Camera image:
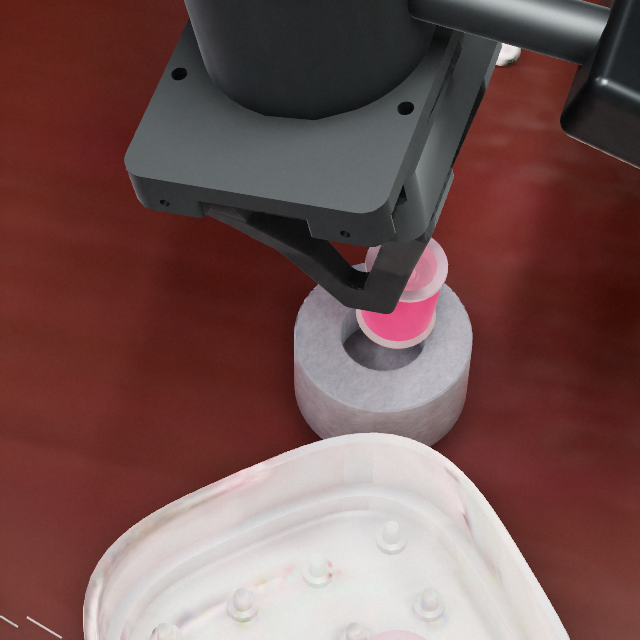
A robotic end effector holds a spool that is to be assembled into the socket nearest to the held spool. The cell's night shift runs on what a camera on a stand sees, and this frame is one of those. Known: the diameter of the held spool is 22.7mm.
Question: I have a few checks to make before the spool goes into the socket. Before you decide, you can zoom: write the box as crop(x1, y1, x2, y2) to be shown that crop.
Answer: crop(270, 210, 480, 420)
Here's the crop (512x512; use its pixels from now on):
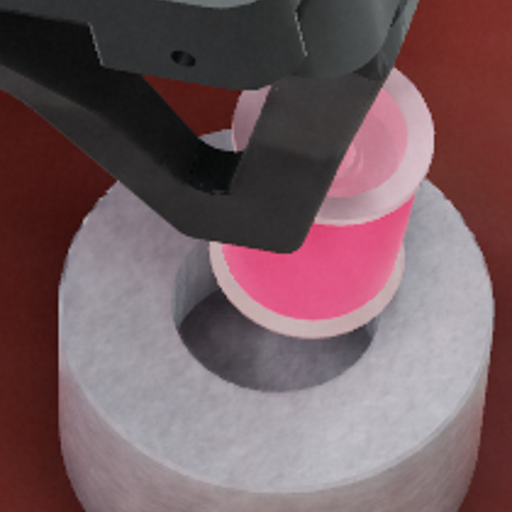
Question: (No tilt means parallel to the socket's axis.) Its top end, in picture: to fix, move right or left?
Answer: left
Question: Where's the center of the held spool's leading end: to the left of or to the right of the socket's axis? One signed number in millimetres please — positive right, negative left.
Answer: 3.1
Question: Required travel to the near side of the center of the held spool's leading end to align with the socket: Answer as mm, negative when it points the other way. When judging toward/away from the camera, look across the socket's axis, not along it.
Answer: 4.1
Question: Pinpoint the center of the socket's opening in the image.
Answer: (276, 302)
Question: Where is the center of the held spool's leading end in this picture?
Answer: (306, 254)
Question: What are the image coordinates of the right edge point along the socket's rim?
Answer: (381, 308)
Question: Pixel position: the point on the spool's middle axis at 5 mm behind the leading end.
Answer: (311, 233)
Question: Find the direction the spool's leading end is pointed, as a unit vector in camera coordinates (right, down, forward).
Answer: [-0.08, 0.49, 0.87]
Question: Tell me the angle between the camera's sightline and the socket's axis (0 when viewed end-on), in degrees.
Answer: 32°
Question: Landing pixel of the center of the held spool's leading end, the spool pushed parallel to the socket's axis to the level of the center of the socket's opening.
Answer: (304, 274)
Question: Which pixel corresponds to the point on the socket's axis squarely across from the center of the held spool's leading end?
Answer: (277, 282)
